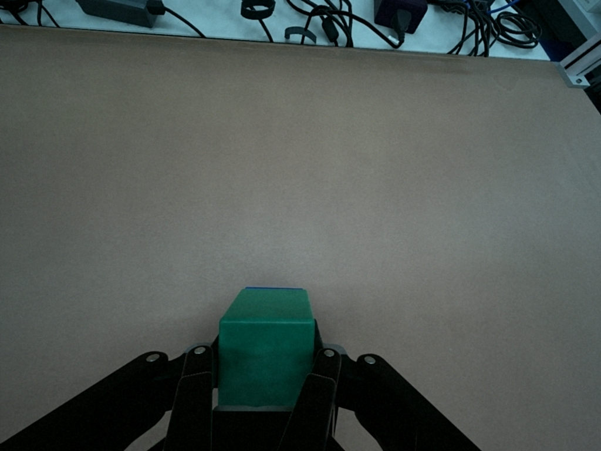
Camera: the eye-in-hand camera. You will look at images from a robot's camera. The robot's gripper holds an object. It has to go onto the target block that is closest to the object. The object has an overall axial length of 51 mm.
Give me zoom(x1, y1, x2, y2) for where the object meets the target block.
zoom(210, 250, 330, 370)
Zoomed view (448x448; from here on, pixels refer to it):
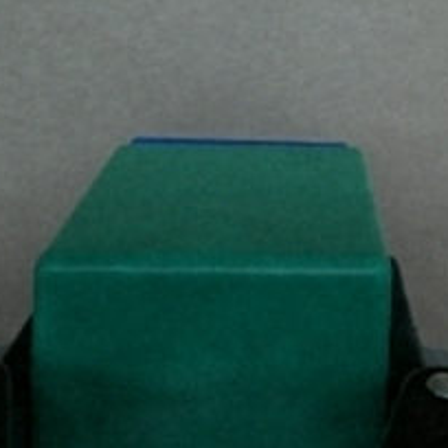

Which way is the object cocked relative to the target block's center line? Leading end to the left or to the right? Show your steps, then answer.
Leading end at [237, 265]
50 mm back along its center line: [209, 436]
If it were straight, that would be at [253, 307]
The difference has a component of 38.9 px to the left
At about 7.21 px/mm, that's 38.9 / 7.21 = 5.4 mm
Its back end leans asin(5.4 / 50) = 6° that way, so its leading end points to the right
So: right

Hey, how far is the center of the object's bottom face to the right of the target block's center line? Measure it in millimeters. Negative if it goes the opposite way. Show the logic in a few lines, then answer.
Leading end at [237, 265], target block at [236, 257]
Gap along the axis ≈ 12.4 mm
Pushed straight on, it lands at [235, 258]
Its miss has a component of 0.8 px to the left
Scale that way ≈ 4.68 px/mm
Offset = 0.8 / 4.68 = 0.2 mm
So: -0.2

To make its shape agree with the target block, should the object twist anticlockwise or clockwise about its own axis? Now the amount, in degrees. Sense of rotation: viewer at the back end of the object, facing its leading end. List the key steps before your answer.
Across its leading end, its midline runs from [113, 264] to [359, 265]
Matched to the target block, that would run from [114, 260] to [359, 269]
So it's rolled about 2° anticlockwise
So: 2° clockwise

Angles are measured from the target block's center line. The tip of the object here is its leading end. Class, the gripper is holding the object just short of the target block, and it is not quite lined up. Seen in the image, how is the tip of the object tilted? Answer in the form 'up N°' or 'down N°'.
up 19°

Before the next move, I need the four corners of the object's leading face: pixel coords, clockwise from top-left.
[116, 141], [363, 144], [356, 386], [111, 386]

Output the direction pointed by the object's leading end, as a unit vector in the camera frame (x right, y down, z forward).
[-0.05, -0.03, 1.00]

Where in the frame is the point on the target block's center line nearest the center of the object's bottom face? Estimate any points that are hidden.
[238, 264]
